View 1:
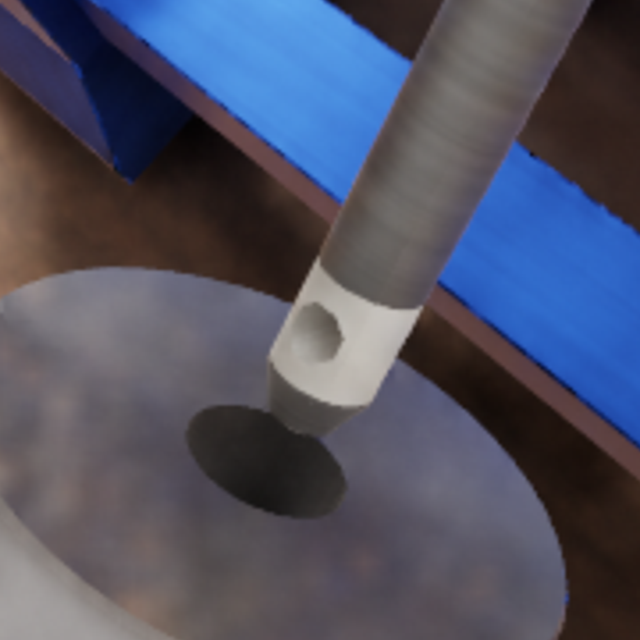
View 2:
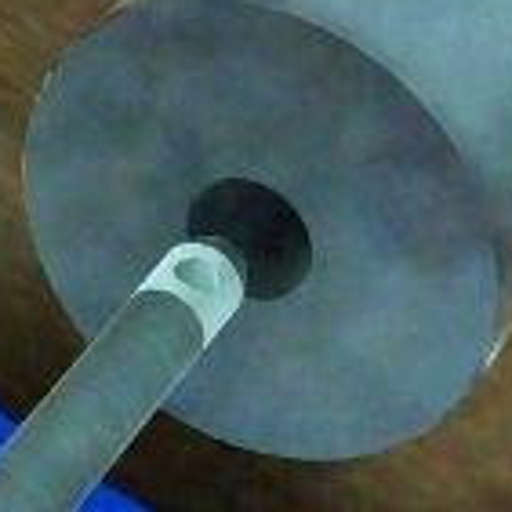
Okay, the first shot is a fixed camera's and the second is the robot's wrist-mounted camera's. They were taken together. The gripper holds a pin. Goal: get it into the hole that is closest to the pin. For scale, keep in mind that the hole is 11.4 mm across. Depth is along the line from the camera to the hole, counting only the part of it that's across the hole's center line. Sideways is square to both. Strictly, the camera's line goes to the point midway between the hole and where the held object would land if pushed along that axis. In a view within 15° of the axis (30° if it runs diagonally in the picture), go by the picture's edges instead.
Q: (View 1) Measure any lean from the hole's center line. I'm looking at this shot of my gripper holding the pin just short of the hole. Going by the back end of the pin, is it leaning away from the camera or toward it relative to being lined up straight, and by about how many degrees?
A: Away from the camera, 2°

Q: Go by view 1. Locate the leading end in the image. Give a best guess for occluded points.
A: (299, 417)

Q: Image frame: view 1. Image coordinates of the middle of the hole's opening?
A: (267, 460)

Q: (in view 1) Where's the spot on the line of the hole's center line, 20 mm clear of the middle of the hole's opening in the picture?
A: (409, 196)

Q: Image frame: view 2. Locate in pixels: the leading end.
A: (220, 258)

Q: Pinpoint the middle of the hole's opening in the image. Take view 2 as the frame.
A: (248, 239)

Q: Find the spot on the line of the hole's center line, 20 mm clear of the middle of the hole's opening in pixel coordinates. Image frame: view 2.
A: (136, 362)

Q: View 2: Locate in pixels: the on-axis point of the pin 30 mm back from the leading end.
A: (46, 469)

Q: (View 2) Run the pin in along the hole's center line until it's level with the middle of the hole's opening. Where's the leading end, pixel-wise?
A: (242, 234)

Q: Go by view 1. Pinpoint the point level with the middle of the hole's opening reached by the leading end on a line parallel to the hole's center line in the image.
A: (272, 466)

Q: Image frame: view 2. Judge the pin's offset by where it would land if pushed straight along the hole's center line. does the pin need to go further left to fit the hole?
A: no

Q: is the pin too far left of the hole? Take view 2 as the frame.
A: yes
